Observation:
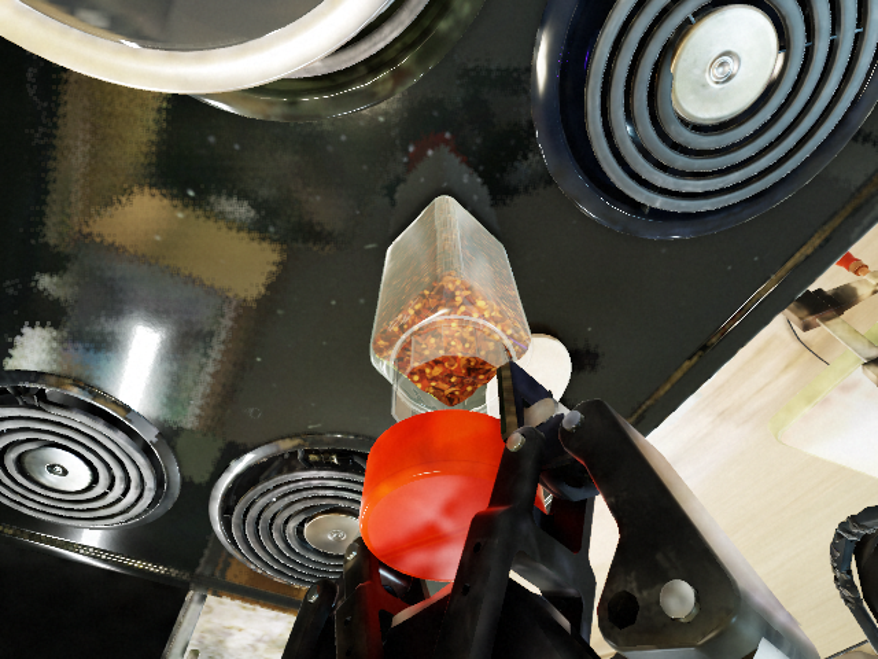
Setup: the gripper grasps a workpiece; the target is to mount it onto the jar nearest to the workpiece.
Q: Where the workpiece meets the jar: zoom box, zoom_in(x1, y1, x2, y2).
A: zoom_in(310, 280, 630, 600)
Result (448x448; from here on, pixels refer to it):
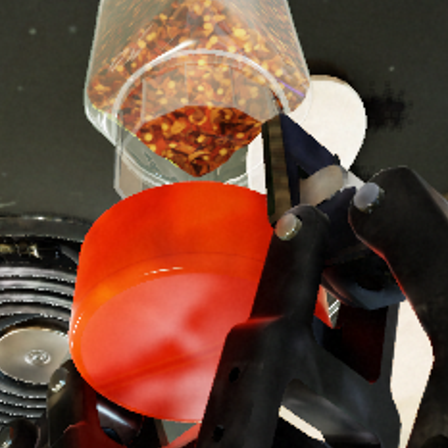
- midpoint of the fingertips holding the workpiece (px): (212,192)
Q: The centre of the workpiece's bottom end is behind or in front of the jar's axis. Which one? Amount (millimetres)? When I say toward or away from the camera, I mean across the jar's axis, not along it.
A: 0 mm
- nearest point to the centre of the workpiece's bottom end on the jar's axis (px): (209,268)
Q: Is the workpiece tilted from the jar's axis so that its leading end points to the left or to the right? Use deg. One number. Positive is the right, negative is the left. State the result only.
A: 1
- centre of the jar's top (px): (203,173)
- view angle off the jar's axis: 42°
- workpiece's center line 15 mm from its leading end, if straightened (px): (201,323)
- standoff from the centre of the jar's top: 33 mm
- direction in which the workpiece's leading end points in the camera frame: [0.01, -0.56, 0.83]
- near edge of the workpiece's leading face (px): (193,180)
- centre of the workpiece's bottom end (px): (198,269)
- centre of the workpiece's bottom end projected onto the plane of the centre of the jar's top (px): (194,174)
